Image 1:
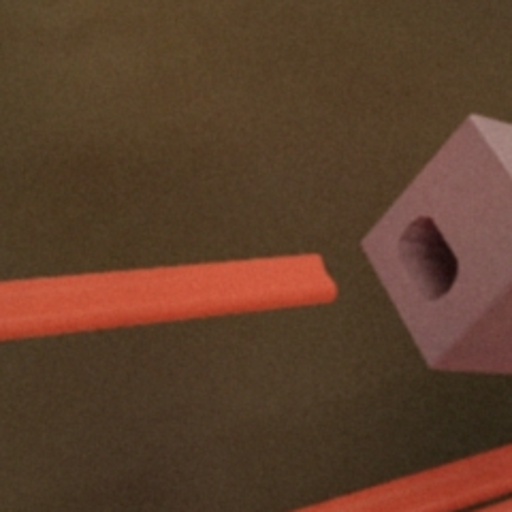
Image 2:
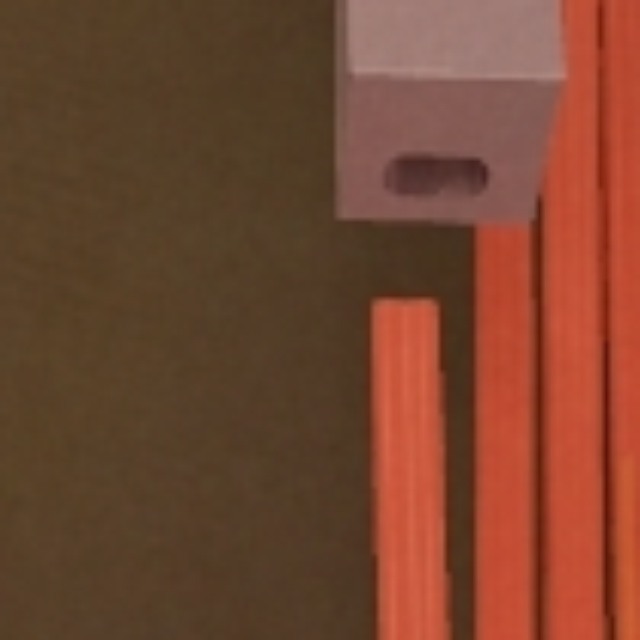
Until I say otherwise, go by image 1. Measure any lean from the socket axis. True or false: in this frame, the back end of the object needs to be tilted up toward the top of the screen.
True
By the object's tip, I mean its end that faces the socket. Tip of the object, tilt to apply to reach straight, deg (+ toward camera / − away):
-8°
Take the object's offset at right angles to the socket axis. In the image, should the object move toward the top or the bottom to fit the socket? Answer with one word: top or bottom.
top
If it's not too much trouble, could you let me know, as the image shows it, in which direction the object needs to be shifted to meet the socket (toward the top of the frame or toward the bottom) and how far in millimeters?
Toward the top of the frame, 4.0 mm
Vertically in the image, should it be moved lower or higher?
Higher
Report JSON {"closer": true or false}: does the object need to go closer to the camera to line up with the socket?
{"closer": true}
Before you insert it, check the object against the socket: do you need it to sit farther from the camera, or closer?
Closer
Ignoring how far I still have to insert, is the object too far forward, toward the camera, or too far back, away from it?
It's too far back.
